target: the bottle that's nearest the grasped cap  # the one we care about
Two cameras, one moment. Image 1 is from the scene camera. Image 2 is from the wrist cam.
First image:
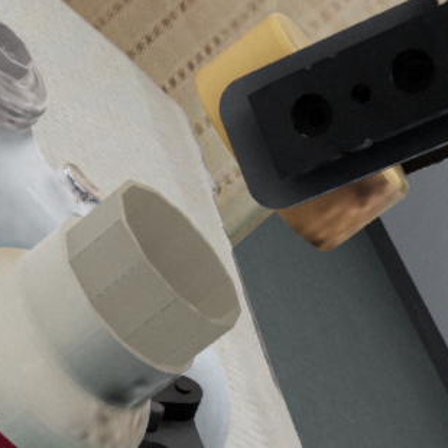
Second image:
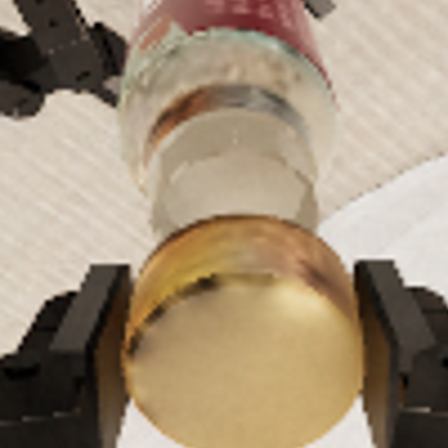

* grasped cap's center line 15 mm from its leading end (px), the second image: (243, 362)
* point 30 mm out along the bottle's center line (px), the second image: (244, 316)
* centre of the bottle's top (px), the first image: (181, 252)
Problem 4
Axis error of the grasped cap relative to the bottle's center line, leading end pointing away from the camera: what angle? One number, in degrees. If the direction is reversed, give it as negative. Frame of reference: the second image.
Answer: +2
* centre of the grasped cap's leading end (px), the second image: (243, 306)
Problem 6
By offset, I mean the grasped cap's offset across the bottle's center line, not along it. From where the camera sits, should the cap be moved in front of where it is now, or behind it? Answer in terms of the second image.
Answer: in front
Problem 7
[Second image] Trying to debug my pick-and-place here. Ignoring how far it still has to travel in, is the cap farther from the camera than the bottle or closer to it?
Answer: Farther
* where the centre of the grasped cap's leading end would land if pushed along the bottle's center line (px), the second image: (236, 234)
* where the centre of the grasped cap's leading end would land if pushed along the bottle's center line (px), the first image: (171, 238)
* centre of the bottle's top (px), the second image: (235, 221)
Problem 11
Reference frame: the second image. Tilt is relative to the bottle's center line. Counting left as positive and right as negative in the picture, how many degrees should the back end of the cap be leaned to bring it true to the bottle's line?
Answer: -4°
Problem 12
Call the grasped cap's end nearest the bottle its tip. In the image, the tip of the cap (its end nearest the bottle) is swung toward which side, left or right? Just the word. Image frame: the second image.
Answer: right
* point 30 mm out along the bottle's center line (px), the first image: (302, 153)
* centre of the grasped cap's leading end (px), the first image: (263, 162)
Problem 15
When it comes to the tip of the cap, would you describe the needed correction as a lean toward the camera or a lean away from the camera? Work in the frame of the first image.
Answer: Away
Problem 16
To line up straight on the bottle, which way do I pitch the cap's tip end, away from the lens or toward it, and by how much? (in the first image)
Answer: Away from the lens, 3°
